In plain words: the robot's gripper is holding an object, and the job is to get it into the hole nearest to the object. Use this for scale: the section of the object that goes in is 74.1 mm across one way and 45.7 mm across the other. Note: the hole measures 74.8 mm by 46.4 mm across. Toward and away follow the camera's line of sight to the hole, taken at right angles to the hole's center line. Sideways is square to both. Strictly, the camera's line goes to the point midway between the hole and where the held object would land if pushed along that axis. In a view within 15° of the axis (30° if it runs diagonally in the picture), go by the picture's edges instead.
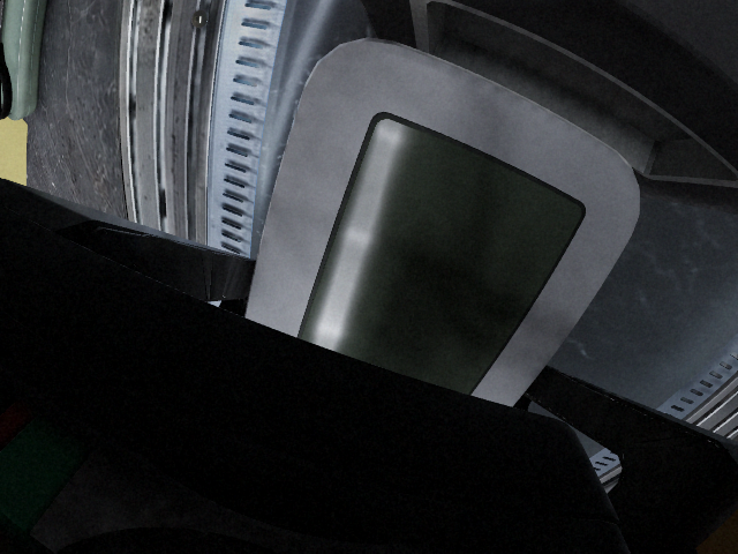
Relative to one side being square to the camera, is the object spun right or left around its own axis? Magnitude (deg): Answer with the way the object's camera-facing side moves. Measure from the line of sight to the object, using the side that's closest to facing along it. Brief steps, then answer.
Across its leading end, its midline runs from [375, 45] to [596, 148]
Square to the camera, that would run from [379, 49] to [604, 151]
So it's rolled about 11° right
Answer: Right, 11°
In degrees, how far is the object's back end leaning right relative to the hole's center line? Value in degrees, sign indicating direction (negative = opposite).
-3
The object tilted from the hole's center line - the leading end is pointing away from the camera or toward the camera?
Toward
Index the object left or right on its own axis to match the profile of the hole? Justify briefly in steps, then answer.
Across its leading end, its midline runs from [375, 45] to [596, 148]
Matched to the hole, that would run from [377, 47] to [601, 150]
So it's rolled about 7° right
Answer: Left
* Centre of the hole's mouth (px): [573, 104]
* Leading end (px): [494, 93]
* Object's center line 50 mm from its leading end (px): [415, 269]
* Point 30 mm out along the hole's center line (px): [528, 216]
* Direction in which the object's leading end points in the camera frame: [0.34, -0.82, -0.46]
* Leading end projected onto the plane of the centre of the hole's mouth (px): [503, 71]
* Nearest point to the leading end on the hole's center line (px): [565, 126]
